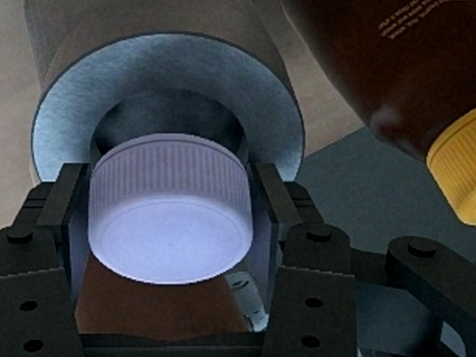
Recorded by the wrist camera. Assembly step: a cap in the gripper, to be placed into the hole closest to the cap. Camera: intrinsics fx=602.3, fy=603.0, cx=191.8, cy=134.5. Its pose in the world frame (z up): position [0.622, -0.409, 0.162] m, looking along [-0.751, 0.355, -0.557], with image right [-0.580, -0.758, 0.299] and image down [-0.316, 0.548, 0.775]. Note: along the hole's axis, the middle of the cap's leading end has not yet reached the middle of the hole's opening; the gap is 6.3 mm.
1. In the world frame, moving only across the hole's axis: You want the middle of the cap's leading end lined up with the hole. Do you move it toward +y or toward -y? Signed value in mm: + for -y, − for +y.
+3.1
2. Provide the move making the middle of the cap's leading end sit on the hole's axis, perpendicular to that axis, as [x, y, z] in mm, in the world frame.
[3.1, -3.1, -1.3]
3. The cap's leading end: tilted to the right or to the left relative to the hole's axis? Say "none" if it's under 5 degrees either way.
none
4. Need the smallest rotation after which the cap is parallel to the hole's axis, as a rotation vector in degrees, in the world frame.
[7, 8, -3]
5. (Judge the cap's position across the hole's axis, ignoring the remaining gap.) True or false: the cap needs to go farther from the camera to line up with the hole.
False
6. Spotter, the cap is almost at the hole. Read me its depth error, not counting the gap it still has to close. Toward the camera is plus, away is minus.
-4.6 mm
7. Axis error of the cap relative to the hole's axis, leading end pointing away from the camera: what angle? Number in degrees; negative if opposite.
-11
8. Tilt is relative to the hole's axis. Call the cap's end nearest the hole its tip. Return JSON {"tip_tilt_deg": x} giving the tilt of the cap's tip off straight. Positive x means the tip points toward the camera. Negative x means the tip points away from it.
{"tip_tilt_deg": 11}
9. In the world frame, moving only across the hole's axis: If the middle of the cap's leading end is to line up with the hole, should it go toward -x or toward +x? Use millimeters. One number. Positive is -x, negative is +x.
-3.1
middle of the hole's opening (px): (169, 155)
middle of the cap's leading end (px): (169, 184)
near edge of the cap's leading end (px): (168, 129)
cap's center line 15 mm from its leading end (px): (169, 231)
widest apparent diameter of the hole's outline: 159 px
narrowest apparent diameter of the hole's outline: 125 px
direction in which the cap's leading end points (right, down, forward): [-0.03, -0.73, 0.69]
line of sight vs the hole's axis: 38 degrees
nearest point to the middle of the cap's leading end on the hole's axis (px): (169, 170)
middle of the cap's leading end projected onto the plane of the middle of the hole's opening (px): (169, 169)
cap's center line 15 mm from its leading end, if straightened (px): (170, 223)
